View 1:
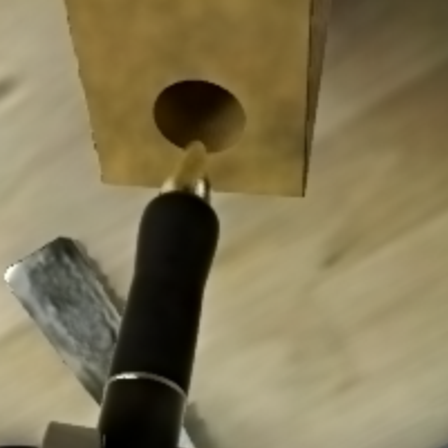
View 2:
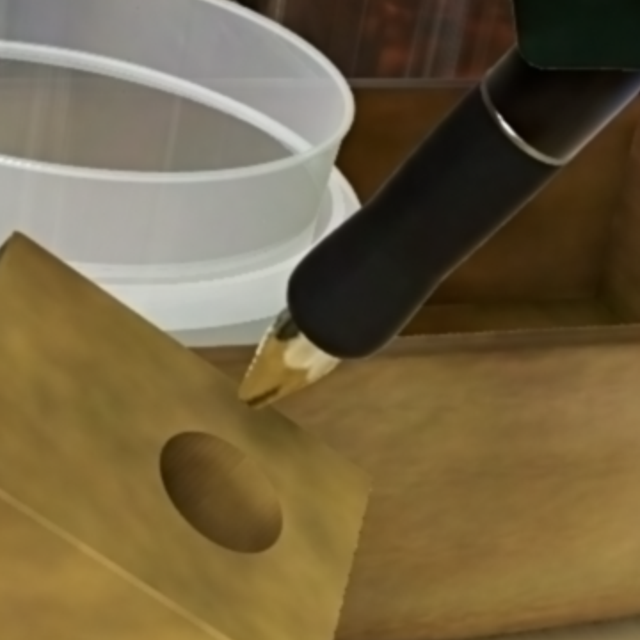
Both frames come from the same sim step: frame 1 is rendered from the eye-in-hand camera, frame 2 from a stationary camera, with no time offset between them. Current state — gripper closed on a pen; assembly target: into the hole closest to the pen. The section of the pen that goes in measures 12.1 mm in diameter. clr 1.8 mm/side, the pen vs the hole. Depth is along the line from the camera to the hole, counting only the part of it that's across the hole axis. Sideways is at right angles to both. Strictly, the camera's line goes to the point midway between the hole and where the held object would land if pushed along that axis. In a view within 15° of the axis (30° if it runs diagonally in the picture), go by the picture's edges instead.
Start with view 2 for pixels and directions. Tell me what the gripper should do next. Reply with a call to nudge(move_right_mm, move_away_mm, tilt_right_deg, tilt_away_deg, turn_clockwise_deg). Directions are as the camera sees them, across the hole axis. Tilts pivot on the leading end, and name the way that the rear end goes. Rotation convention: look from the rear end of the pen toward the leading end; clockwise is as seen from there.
nudge(4.9, -0.1, 0, 0, 0)
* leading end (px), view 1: (196, 146)
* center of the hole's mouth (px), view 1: (199, 118)
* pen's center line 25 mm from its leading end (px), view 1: (170, 271)
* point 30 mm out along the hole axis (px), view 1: (170, 259)
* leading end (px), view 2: (248, 399)
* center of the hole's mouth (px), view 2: (222, 491)
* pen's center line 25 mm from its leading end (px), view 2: (392, 253)
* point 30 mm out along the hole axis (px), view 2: (390, 324)
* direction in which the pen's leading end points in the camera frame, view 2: [-0.64, 0.54, 0.55]
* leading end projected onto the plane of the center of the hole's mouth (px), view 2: (189, 459)
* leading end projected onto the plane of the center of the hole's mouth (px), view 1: (206, 96)
